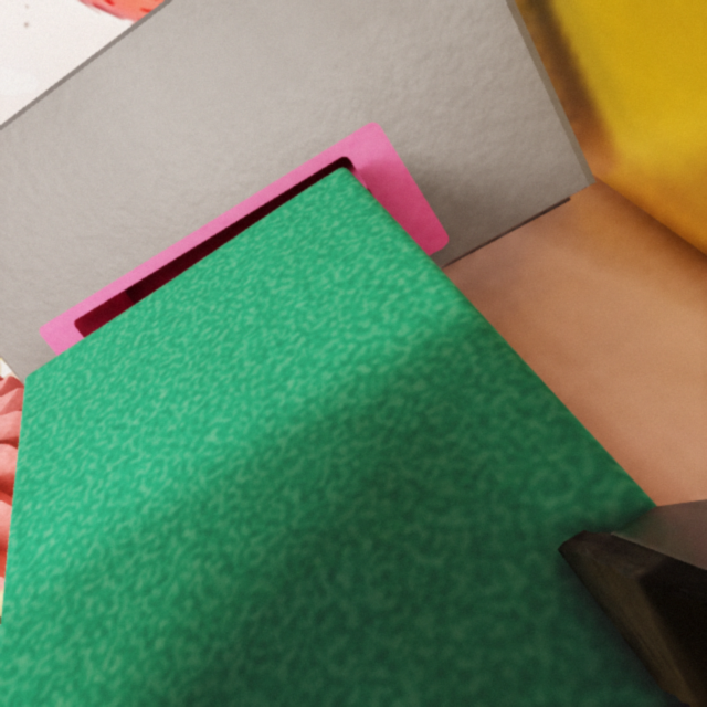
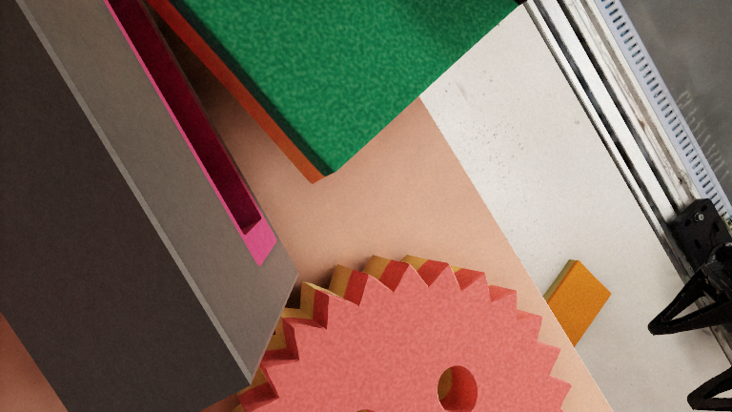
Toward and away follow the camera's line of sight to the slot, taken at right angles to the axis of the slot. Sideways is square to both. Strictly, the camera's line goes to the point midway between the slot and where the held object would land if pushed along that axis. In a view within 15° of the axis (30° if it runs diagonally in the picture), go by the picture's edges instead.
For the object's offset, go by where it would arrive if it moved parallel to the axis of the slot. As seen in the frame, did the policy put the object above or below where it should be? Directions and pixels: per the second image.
Above
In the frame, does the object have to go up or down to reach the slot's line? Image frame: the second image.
It has to go down in the frame.
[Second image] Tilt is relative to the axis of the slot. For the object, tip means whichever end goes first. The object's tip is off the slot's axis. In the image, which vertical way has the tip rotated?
Down
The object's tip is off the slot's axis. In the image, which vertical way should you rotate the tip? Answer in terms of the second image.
Up
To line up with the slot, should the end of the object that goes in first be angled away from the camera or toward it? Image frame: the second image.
away
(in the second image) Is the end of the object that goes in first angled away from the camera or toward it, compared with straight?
toward
